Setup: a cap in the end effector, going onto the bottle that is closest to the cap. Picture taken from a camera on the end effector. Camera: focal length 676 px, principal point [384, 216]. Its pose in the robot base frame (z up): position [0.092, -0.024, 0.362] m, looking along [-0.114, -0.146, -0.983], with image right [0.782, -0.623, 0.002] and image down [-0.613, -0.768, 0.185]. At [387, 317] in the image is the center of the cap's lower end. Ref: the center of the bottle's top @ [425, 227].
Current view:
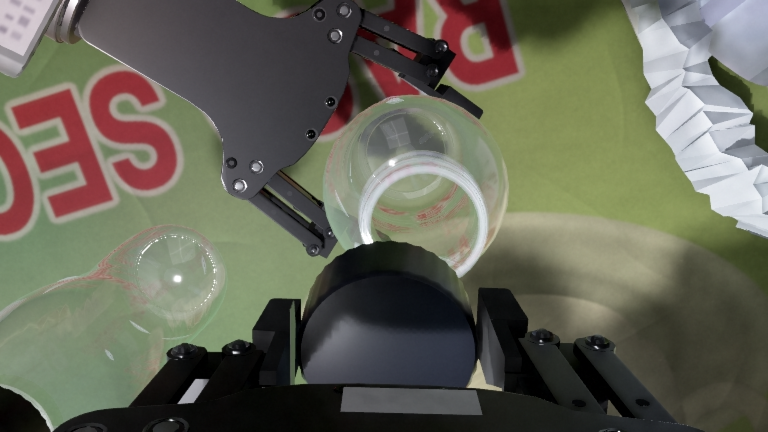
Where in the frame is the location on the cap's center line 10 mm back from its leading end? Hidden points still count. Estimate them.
[387, 338]

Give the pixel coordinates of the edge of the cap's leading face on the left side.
[304, 317]

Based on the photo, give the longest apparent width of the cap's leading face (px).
166

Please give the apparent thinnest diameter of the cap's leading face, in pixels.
147

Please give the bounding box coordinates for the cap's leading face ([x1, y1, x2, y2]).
[305, 240, 470, 388]

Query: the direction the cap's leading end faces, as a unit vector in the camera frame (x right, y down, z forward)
[0.01, -0.32, 0.95]

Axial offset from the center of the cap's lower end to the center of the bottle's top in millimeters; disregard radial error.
Hard to tell from nearly end-on: about 11 to 30 mm. A side view would help.

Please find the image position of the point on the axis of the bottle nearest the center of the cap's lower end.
[429, 241]

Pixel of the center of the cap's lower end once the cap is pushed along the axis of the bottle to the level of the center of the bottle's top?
[387, 297]

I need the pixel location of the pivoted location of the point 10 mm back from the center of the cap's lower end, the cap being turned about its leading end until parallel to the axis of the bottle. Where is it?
[388, 332]

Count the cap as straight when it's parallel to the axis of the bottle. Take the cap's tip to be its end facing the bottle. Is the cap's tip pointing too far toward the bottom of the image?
No

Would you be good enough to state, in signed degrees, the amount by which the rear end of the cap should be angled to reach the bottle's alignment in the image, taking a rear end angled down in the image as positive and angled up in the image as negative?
-8°

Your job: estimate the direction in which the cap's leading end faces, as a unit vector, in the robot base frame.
[0.09, 0.11, -0.99]

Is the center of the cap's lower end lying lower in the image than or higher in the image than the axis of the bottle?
Lower

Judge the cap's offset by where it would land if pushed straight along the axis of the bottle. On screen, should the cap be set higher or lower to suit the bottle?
higher

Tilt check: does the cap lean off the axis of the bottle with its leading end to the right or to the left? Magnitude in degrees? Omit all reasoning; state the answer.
0°

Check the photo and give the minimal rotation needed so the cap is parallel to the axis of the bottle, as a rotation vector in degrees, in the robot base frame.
[-6, 5, 0]

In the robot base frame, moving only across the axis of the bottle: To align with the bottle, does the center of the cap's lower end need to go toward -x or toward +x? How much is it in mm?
20 mm +x

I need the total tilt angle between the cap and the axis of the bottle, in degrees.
8
